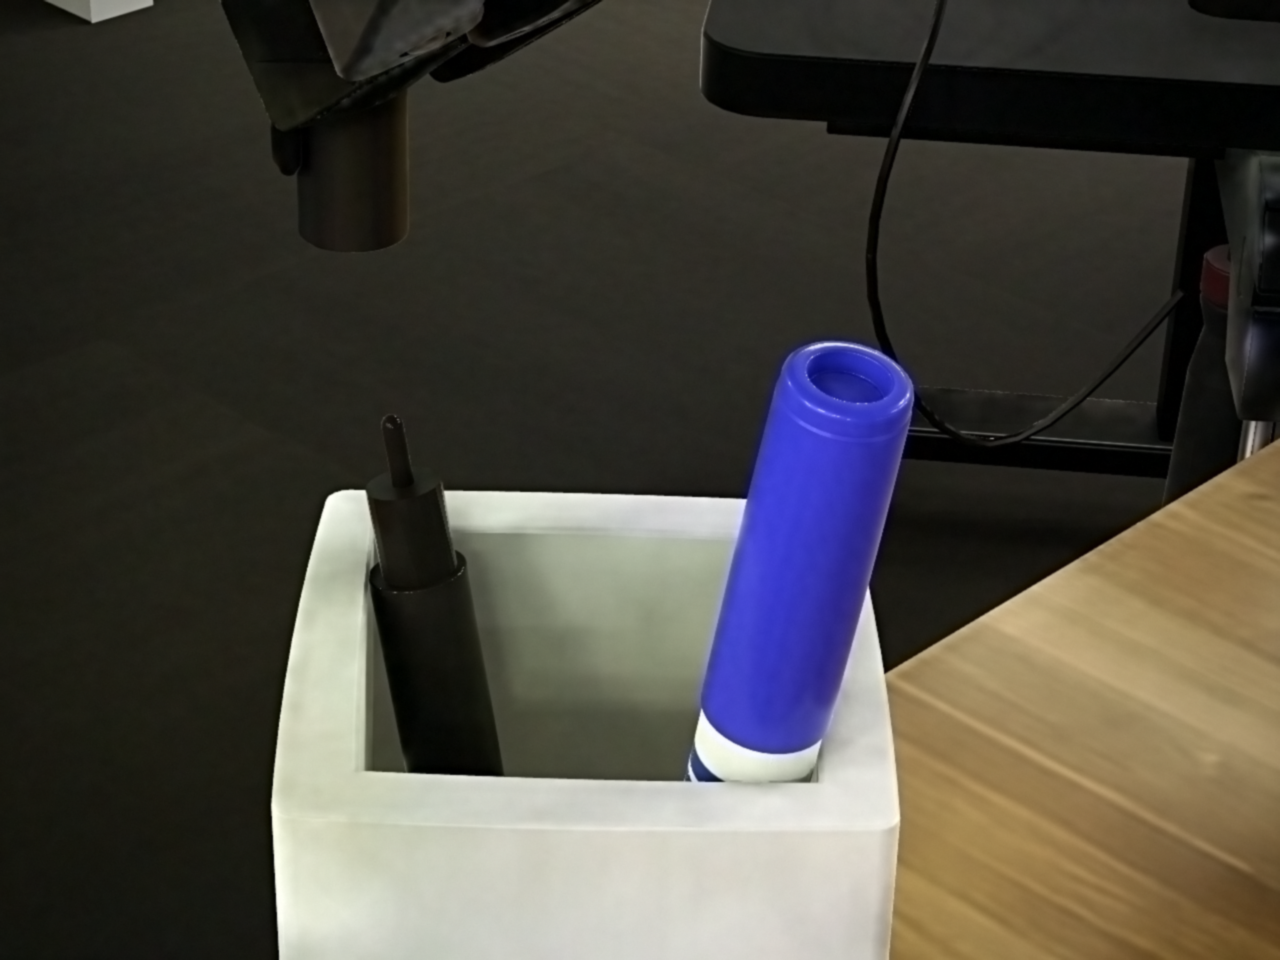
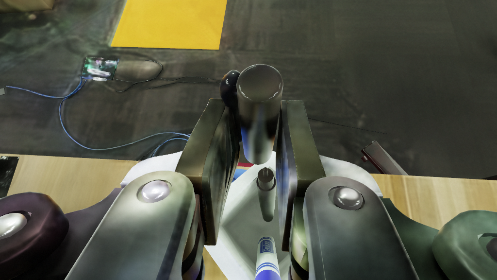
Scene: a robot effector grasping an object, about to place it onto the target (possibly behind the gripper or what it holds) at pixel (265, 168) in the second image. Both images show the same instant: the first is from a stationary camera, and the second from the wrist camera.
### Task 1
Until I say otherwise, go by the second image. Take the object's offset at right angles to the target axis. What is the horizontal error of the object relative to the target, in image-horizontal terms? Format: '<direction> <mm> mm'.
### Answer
left 4 mm

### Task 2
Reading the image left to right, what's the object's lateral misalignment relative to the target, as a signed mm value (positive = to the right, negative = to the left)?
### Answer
-4 mm

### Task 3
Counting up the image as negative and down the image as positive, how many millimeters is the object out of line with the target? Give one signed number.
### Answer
-2 mm

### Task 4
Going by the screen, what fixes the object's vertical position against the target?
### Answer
Bring it lower

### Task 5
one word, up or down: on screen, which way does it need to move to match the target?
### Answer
down
